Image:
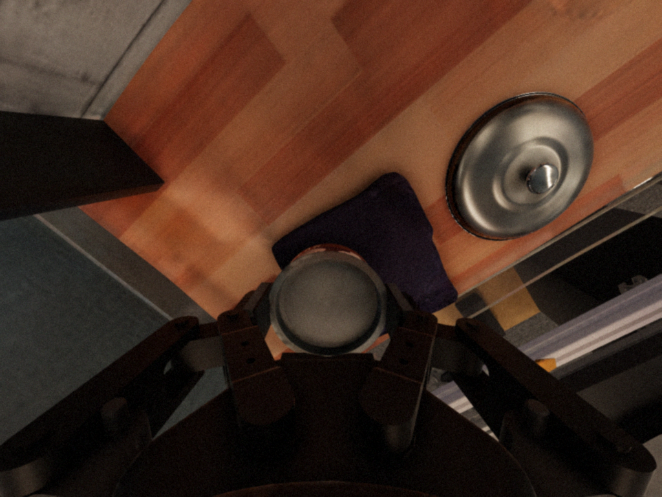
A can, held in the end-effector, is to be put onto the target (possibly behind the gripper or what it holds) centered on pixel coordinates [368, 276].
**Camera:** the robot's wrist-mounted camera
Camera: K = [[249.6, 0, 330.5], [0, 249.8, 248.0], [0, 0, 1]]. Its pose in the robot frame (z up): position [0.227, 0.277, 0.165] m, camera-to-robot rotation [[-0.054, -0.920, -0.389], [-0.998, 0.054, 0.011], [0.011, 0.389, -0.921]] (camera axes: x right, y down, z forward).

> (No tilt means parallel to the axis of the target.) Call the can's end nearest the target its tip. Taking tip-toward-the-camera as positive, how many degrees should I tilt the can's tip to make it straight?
8 degrees

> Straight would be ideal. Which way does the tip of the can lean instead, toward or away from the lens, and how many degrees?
Away from the lens, 8°

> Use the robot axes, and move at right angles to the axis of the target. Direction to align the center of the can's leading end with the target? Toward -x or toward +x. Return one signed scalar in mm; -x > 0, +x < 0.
-2

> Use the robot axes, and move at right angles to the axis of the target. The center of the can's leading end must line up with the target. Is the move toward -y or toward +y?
-y

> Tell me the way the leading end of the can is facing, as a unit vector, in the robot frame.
[-0.15, -0.01, -0.99]

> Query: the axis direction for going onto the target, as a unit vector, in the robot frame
[0.00, 0.00, -1.00]
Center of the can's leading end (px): (328, 287)
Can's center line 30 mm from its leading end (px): (327, 309)
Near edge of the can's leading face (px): (321, 243)
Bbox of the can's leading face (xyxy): [283, 243, 374, 327]
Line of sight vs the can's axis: 23°
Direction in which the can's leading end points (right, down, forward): [0.00, -0.25, 0.97]
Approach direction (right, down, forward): [-0.01, -0.39, 0.92]
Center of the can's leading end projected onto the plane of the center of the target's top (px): (328, 281)
